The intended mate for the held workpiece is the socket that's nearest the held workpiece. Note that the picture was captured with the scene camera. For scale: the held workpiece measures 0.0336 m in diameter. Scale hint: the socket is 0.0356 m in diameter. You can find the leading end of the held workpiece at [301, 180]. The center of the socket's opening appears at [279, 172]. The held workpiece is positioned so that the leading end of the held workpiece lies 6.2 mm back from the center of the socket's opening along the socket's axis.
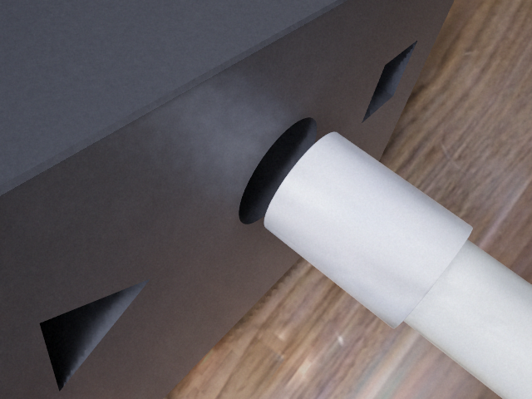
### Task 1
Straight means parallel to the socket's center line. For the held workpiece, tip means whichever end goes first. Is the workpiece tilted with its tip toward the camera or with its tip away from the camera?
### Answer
It's tilted 3° with its tip toward the camera.
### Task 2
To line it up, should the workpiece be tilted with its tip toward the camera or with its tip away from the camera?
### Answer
Tilt it 3° with its tip away from the camera.
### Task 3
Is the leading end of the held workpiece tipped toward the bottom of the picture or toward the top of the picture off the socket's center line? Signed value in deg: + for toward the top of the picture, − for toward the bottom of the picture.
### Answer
+3
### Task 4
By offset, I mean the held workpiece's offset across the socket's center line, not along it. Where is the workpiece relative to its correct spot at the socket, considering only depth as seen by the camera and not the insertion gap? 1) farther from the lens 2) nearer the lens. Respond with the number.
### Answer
1
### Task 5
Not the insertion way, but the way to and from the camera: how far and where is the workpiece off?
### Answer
2.0 mm too far from the camera
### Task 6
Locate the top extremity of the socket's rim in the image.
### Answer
[315, 120]
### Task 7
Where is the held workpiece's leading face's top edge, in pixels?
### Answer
[337, 132]
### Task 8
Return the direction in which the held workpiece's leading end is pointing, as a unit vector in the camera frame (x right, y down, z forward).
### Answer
[-0.76, -0.59, 0.26]
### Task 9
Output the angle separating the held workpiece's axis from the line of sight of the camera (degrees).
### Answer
77
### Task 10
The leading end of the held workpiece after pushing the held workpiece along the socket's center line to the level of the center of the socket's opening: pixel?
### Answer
[284, 169]
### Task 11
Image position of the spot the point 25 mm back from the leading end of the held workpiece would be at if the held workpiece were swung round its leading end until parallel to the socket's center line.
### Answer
[375, 230]
